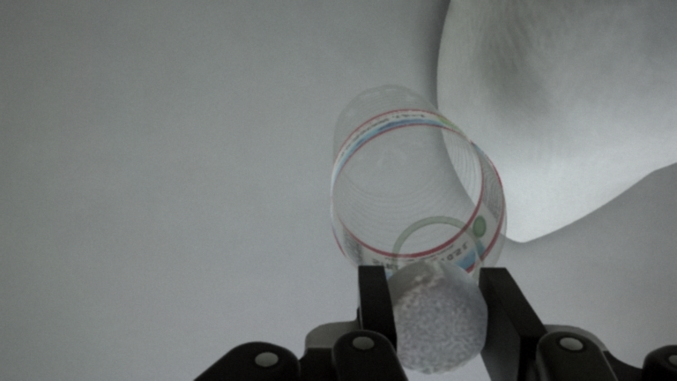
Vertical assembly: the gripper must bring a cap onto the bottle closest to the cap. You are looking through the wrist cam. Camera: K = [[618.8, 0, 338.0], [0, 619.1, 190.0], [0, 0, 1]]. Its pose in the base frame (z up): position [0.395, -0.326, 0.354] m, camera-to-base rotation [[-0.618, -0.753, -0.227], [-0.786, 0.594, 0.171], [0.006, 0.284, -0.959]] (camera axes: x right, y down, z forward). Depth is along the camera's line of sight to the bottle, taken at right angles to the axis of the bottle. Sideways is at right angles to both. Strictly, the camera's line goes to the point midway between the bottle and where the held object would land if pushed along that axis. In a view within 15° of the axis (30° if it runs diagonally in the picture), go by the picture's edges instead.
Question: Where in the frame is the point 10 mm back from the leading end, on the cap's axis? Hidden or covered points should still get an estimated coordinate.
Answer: (435, 326)
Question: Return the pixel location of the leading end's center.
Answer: (429, 308)
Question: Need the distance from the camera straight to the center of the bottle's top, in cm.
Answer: 17.8 cm
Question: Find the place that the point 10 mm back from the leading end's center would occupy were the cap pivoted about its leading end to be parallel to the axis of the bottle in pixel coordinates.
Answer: (434, 326)
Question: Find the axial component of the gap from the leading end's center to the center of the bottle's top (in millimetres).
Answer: 10.3 mm
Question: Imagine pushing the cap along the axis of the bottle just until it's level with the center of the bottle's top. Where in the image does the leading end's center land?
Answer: (423, 291)
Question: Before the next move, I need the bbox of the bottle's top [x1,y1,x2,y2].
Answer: [403, 238, 483, 311]
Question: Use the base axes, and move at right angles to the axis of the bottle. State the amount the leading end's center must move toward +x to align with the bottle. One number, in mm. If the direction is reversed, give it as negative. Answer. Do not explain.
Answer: 0.4
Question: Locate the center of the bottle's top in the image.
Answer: (443, 275)
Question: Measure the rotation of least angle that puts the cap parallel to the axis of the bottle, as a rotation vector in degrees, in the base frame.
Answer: [-1, 0, 0]
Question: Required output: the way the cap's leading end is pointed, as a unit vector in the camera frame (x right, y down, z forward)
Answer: [-0.01, -0.27, 0.96]
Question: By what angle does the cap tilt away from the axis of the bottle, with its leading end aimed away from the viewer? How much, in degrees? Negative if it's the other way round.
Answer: 0.6
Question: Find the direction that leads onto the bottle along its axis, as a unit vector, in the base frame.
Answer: [0.00, 0.00, -1.00]
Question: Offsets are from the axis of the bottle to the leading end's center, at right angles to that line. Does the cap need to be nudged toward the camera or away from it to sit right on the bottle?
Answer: Toward it
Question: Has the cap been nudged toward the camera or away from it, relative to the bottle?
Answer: Away from it
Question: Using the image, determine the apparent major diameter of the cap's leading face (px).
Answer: 107 px
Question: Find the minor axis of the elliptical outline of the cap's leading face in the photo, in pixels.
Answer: 95 px
